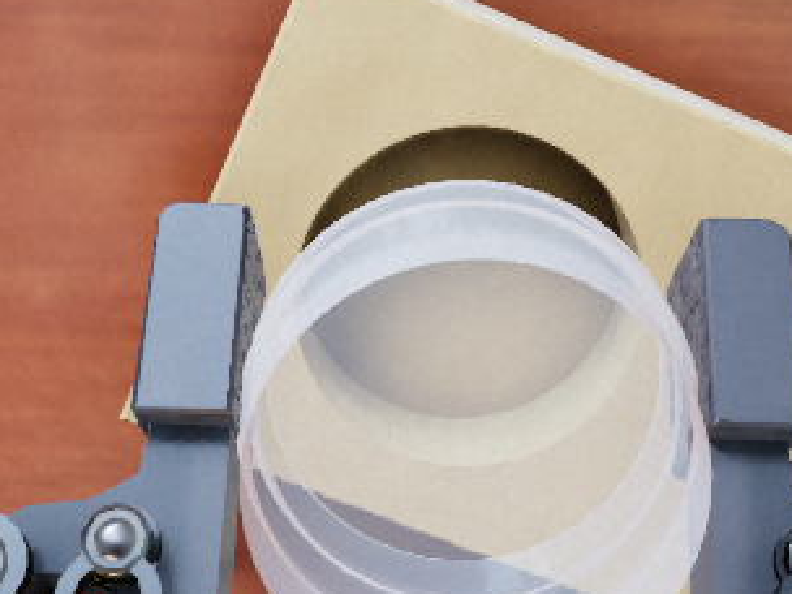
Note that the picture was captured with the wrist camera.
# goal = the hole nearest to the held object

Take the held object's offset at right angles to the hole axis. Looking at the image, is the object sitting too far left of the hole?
Yes
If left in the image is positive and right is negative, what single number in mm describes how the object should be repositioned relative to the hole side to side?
-2.1 mm
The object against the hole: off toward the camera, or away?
toward the camera
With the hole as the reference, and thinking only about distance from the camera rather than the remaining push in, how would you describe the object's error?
Closer to the camera than the target
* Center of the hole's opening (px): (470, 299)
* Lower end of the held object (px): (464, 374)
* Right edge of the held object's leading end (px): (659, 333)
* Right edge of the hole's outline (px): (641, 260)
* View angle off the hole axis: 17°
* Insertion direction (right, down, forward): [-0.06, -0.17, 0.98]
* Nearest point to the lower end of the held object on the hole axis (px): (496, 406)
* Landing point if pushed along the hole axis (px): (444, 272)
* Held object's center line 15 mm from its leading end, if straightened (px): (477, 438)
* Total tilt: 2°
